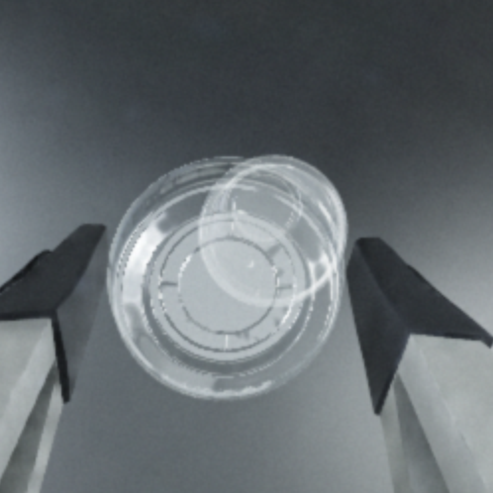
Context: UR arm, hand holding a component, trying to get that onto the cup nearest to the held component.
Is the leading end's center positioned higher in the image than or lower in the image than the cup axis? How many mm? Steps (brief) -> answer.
Leading end at [227, 275], cup at [273, 231]
Gap along the axis ≈ 58.5 mm
Pushed straight on, it lands at [222, 210]
Its miss has a component of 22.1 px toward the top of the picture
Scale that way ≈ 3.48 px/mm
Offset = 22.1 / 3.48 = 6.4 mm
=> Higher, 6.4 mm

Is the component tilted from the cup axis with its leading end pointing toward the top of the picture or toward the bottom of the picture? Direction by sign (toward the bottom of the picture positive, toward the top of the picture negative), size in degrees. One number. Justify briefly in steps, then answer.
Leading end at [227, 275]
10 mm back along its center line: [227, 298]
If it were straight, that would be at [228, 292]
The difference has a component of 6.4 px toward the bottom of the picture
At about 5.52 px/mm, that's 6.4 / 5.52 = 1.2 mm
Its rear end leans asin(1.2 / 10) = 7° that way, so its leading end points toward the top of the picture
=> -7

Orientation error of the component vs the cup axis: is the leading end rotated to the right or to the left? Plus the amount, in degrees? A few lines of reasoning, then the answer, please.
Leading end at [227, 275]
10 mm back along its center line: [227, 298]
If it were straight, that would be at [228, 292]
The difference has a component of 1.2 px to the left
At about 5.43 px/mm, that's 1.2 / 5.43 = 0.2 mm
Its rear end leans asin(0.2 / 10) = 1° that way, so its leading end points to the right
=> Right, 1°
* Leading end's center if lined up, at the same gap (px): [302, 304]
